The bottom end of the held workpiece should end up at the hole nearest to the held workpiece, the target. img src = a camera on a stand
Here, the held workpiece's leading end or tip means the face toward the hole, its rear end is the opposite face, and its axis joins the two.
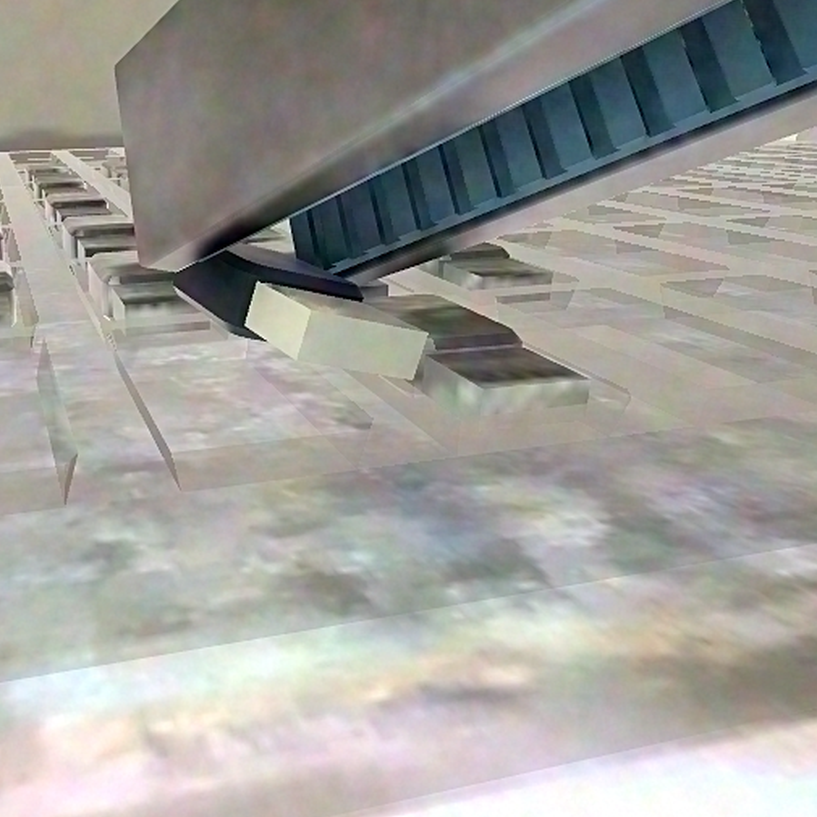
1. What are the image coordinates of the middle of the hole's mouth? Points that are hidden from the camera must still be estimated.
(219, 370)

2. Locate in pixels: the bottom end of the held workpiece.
(273, 335)

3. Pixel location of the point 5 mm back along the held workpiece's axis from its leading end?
(286, 288)

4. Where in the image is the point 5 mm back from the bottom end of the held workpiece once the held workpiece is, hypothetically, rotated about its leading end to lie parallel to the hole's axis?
(274, 287)

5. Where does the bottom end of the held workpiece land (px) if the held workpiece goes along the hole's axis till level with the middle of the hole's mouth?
(272, 380)

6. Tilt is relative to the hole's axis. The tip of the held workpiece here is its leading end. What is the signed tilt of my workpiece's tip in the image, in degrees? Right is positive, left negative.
-15°

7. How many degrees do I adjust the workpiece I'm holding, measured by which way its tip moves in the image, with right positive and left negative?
15°

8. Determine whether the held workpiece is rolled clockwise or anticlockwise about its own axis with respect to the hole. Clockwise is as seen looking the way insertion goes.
Anticlockwise

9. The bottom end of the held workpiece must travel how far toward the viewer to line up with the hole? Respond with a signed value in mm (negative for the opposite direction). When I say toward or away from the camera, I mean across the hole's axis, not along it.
-2.4

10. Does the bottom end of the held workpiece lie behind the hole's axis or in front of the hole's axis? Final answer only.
In front

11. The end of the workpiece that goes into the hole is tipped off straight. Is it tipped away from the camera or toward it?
toward

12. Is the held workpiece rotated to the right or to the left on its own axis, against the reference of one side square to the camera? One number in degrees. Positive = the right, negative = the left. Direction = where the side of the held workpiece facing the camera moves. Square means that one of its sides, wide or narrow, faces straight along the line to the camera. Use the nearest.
31

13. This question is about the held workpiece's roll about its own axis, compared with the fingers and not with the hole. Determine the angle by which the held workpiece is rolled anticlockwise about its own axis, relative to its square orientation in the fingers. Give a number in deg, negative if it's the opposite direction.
-18

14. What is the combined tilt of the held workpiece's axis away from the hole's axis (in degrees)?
16
